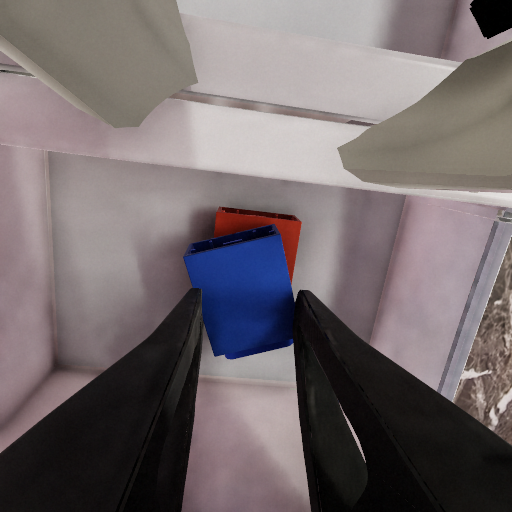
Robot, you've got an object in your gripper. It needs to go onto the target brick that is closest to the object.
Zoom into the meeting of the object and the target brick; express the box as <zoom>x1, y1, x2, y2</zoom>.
<zoom>160, 120, 410, 370</zoom>
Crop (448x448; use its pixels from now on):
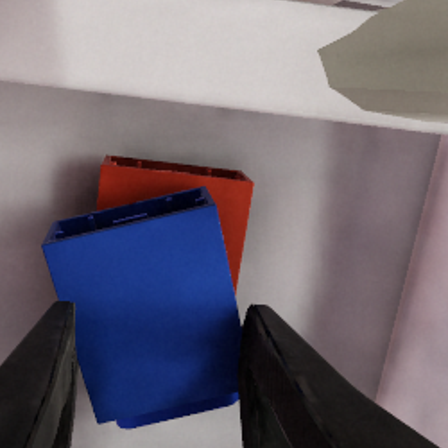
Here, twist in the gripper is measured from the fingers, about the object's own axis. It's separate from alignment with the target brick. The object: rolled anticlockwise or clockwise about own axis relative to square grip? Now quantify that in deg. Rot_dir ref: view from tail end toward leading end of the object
15° anticlockwise
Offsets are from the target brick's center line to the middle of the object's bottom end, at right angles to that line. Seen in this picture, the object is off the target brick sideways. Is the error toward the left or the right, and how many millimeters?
Toward the left, 4 mm
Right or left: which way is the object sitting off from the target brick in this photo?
left
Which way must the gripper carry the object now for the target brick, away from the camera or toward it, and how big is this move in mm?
Toward the camera, 5 mm.
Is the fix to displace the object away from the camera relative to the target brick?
No
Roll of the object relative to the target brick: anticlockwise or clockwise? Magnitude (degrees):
20° anticlockwise
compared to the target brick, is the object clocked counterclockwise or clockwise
counterclockwise
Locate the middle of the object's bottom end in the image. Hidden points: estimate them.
[151, 288]
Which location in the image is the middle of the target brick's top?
[167, 262]
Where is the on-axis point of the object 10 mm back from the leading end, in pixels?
[152, 308]
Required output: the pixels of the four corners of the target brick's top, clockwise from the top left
[99, 163], [256, 181], [227, 352], [83, 338]
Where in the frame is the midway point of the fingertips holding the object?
[160, 334]
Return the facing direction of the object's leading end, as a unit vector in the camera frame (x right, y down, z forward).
[-0.06, -0.30, 0.95]
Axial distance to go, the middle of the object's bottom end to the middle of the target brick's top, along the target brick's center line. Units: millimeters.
2 mm
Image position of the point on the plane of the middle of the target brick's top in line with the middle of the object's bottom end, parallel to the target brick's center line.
[150, 285]
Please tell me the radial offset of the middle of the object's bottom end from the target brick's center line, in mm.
6
